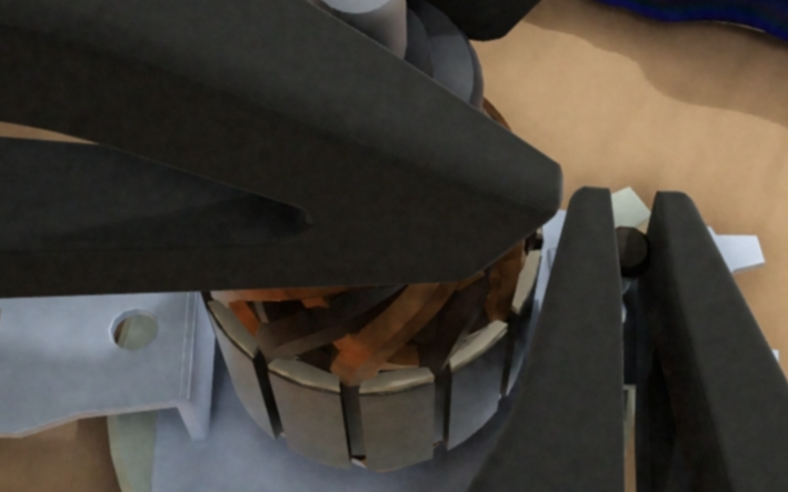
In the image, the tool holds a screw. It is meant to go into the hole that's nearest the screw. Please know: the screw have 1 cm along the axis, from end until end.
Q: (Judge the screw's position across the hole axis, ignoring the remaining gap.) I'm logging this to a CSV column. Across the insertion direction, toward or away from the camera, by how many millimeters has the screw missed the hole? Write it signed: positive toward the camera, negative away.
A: -3

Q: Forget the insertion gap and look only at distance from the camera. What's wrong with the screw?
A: Too far from the camera.

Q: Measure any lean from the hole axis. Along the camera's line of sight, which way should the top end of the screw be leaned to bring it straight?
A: Away from the camera

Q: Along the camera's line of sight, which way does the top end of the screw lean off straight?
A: Toward the camera
